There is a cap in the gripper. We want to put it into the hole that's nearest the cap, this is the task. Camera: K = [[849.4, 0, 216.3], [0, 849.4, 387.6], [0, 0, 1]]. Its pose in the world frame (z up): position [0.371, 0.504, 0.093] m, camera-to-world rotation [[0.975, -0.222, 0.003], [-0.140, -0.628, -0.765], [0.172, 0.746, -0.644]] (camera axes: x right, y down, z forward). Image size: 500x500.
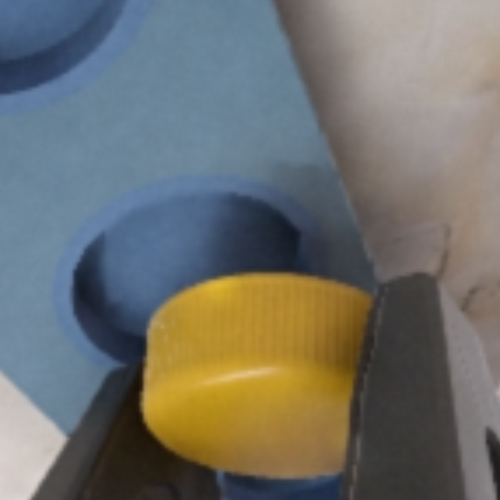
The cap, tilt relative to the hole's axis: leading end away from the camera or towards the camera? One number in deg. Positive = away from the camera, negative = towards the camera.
-12
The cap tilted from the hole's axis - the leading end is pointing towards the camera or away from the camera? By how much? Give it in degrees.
12 degrees towards
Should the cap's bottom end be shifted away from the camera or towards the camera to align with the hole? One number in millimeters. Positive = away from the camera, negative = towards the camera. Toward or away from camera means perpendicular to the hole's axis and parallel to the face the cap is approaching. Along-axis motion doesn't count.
3.2
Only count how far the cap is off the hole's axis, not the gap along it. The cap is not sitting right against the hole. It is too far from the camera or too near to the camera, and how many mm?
Too near to the camera, by 3.2 mm.
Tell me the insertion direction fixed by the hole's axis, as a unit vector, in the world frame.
[0.00, 0.00, -1.00]
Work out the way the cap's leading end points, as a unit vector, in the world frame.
[0.28, 0.21, -0.94]
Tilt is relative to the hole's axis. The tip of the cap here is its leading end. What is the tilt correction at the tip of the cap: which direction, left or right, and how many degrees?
Left, 17°
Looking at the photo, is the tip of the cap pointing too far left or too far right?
It's pointing too far right.
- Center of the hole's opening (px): (193, 291)
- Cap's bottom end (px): (277, 345)
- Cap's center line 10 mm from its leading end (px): (273, 425)
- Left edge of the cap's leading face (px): (151, 346)
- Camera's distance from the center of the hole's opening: 11.1 cm
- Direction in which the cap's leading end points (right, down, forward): [0.08, -0.89, 0.44]
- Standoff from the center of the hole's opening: 15.8 mm
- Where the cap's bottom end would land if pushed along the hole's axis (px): (250, 256)
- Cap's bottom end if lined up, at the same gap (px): (214, 381)
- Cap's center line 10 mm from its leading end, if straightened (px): (297, 412)
